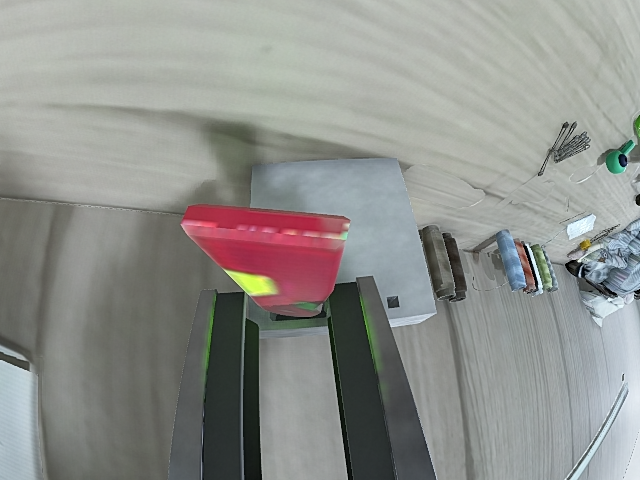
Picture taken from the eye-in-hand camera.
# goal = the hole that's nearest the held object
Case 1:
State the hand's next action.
Tilt the held object's back end 3.2° toward the top of the picture, pivoting on its leading end. Twist it 10.0° anticlockwise, as seen from its back end. Shift the held object 2.1 mm to the right. Then guide it straight in.
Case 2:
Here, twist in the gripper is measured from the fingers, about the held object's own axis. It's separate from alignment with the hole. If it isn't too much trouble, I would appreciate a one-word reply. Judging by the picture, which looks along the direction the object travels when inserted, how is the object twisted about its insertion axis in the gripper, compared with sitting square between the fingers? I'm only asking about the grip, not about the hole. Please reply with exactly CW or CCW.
CW
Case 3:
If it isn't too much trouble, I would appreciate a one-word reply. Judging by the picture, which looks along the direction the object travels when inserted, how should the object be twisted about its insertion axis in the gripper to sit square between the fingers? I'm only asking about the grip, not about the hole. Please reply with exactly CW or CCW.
CCW
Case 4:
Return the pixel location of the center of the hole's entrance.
(299, 311)
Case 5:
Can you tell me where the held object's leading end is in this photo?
(292, 310)
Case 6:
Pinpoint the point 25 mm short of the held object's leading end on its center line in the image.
(286, 295)
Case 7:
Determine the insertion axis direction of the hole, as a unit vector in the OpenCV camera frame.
[-0.02, 0.44, 0.90]
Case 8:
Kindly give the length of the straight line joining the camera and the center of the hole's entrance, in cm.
11.1 cm
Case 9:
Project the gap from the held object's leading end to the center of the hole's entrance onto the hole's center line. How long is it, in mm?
Unclear when looking along the axis: roughly 0 to 10 mm. A look from the side would help.
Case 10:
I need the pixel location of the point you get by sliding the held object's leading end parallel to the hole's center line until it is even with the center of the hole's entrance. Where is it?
(293, 312)
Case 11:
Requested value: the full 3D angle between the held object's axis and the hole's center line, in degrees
3.2
